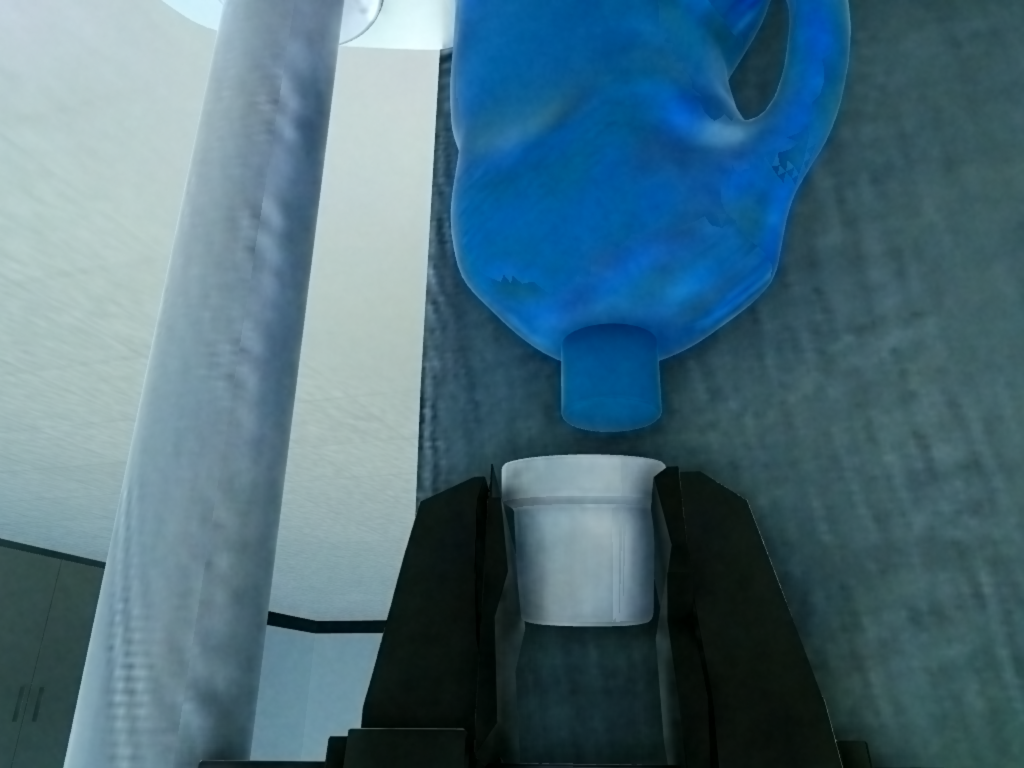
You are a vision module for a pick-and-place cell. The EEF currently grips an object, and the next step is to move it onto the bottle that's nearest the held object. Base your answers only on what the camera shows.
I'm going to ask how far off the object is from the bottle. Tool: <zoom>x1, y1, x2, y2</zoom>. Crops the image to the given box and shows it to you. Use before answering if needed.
<zoom>450, 320, 820, 690</zoom>
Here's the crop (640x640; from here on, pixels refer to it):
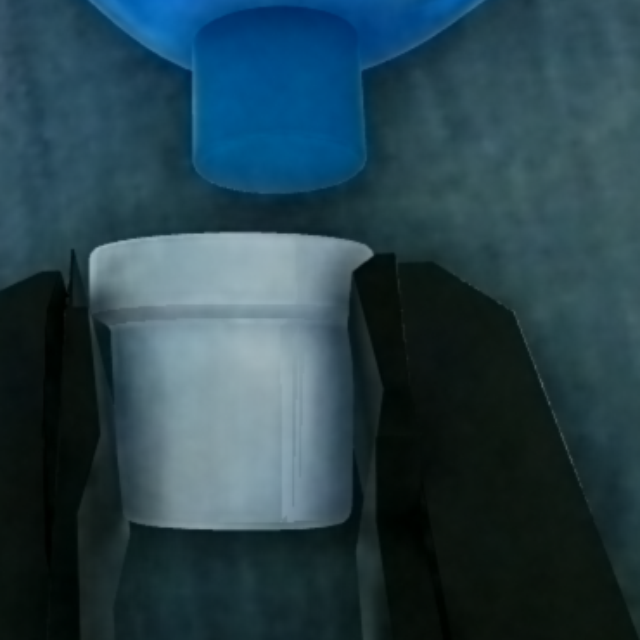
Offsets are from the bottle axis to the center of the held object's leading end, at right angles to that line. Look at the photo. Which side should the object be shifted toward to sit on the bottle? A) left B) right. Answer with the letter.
B
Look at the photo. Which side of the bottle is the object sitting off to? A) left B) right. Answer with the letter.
A
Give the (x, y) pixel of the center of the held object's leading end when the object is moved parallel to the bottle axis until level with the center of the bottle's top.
(229, 180)
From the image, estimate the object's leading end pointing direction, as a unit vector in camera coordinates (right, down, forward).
[0.00, -0.97, 0.23]
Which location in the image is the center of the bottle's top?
(279, 166)
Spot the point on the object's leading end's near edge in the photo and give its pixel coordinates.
(226, 231)
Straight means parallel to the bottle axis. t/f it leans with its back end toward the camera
false
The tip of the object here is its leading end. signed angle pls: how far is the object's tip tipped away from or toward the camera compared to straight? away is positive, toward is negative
-9.7°
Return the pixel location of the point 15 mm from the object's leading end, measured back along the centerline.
(233, 420)
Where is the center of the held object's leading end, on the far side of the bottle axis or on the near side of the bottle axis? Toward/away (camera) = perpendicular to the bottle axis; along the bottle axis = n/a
far side
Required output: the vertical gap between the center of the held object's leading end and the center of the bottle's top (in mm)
7 mm
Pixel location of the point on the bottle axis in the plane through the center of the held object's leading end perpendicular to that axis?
(281, 238)
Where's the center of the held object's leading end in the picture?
(230, 250)
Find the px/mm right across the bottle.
11.2
